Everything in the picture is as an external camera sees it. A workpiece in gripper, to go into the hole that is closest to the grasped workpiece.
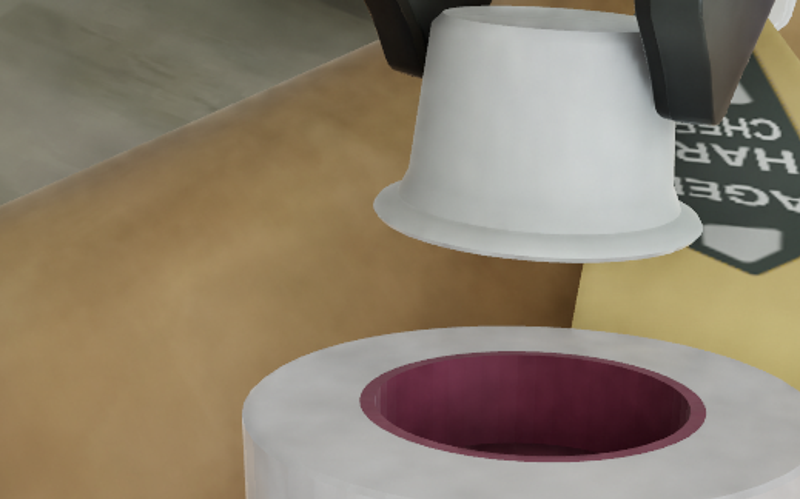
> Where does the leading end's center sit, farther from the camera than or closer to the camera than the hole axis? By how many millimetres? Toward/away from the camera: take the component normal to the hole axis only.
1.7 mm closer
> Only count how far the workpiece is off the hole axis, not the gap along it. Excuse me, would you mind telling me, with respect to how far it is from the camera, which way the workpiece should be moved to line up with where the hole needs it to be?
Farther from the camera
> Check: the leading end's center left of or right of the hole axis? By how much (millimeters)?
0.4 mm left
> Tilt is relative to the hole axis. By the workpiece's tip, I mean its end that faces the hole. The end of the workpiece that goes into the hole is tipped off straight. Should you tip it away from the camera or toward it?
toward
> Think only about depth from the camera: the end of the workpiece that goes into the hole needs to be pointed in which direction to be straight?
Toward the camera
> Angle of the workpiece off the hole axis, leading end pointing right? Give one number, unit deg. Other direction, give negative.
-3
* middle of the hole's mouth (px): (531, 399)
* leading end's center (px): (536, 217)
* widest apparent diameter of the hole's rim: 317 px
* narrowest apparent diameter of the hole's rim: 100 px
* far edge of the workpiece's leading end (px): (538, 181)
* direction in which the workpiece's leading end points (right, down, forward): [-0.05, 0.89, 0.45]
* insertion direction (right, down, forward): [-0.01, 0.92, 0.39]
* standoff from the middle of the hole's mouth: 23.4 mm
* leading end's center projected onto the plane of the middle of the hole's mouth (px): (528, 403)
